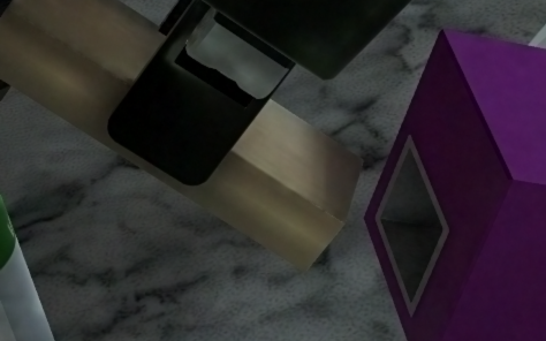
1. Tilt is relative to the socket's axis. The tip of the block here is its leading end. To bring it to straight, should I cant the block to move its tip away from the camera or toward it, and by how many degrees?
Tip away from the camera, 9°
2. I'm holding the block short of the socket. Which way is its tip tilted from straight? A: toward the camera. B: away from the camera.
A
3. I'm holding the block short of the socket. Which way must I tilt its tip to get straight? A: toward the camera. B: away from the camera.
B
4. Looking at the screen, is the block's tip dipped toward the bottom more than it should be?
Yes
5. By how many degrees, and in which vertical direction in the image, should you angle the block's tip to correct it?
24° up
